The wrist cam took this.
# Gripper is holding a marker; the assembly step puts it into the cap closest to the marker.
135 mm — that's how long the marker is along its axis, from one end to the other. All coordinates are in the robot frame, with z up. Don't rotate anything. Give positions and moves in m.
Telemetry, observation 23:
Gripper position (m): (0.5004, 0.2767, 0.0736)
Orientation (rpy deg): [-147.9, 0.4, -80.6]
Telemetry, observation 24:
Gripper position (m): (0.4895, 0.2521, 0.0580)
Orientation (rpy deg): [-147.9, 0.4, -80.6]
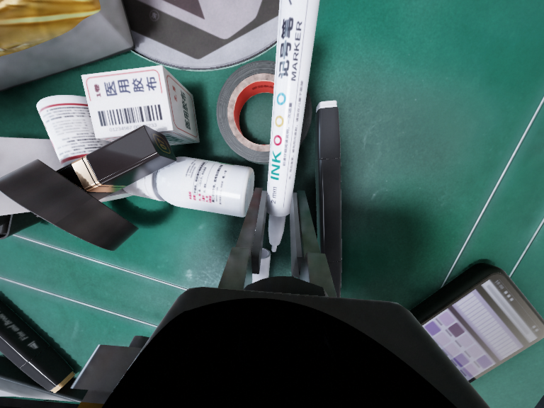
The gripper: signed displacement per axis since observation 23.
(-0.0109, -0.0246, -0.0156)
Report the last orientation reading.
[-147.9, 0.4, -80.6]
